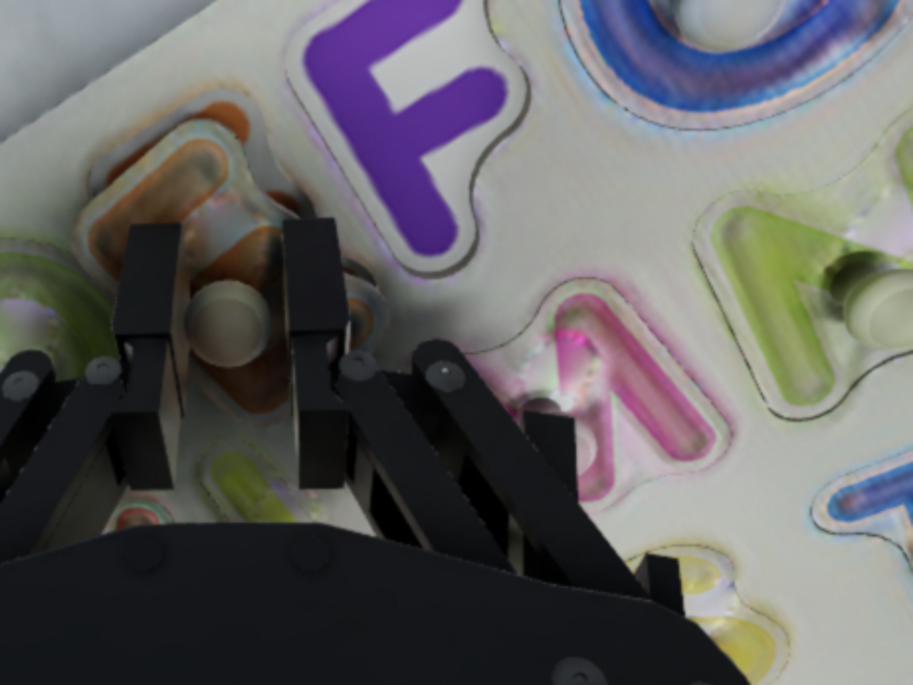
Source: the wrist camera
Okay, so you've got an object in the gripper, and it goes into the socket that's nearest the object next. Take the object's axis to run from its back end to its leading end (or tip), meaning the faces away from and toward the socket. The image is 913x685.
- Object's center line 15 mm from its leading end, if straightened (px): [226, 321]
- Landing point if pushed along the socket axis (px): [233, 261]
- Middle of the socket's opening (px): [233, 244]
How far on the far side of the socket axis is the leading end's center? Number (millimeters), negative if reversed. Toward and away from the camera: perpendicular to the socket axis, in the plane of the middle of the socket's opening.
+2.8
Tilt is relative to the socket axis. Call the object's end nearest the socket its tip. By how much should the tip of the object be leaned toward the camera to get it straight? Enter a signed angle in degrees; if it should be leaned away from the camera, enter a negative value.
7°
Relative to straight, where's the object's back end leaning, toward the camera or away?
It's leaning toward the camera.
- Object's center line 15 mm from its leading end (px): [227, 308]
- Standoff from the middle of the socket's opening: 6.1 mm
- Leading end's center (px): [232, 276]
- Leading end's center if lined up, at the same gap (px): [231, 259]
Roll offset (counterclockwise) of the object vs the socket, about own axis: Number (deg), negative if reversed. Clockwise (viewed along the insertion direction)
+8
